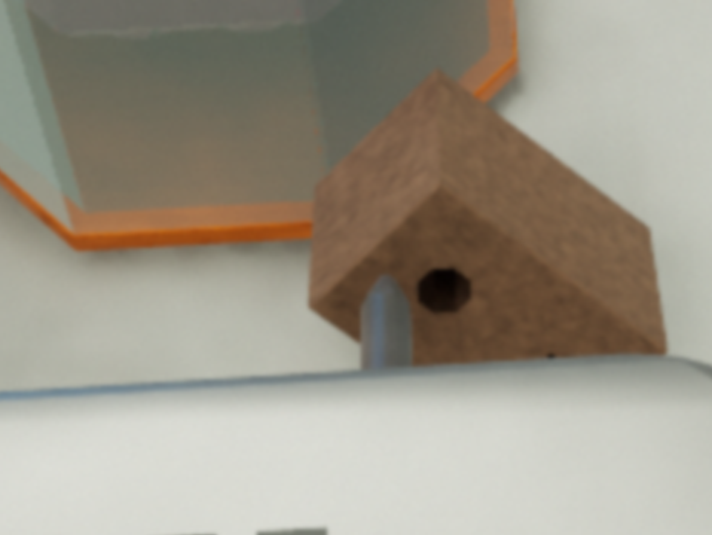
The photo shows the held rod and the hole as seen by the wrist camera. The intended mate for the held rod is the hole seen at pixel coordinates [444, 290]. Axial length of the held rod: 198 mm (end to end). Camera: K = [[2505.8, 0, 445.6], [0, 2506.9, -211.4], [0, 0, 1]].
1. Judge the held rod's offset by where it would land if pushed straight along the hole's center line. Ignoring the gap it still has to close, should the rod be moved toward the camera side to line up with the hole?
No

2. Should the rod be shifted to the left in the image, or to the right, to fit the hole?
It should be shifted to the right.

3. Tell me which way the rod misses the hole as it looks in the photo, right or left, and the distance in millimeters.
Left, 7.4 millimeters
